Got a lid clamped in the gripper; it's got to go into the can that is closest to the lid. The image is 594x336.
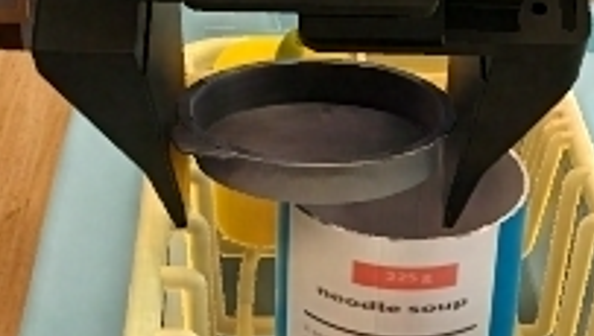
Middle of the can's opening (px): (405, 173)
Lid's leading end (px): (318, 151)
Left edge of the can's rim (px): (281, 167)
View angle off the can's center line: 59°
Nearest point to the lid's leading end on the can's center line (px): (406, 152)
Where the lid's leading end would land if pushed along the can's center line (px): (317, 173)
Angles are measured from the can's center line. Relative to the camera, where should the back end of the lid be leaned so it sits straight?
Toward the camera
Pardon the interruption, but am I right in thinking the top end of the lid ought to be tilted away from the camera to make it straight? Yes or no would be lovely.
No
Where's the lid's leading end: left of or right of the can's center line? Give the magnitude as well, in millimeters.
Left, 21 mm
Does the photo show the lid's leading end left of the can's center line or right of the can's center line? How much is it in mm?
Left, 21 mm
